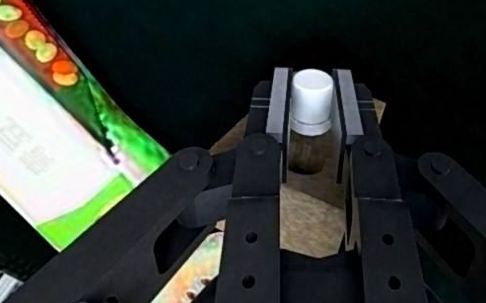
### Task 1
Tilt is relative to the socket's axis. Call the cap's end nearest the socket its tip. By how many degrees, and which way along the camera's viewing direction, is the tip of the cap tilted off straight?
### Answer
11° away from the camera

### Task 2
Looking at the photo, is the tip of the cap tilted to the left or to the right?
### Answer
To the right.

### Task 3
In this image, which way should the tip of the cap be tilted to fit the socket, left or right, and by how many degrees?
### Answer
Left, 8 degrees

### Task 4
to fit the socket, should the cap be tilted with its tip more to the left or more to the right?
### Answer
left

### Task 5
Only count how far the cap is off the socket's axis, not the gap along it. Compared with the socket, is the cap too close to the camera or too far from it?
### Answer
Too far

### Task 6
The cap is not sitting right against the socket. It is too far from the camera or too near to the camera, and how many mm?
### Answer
Too far from the camera, by 8 mm.
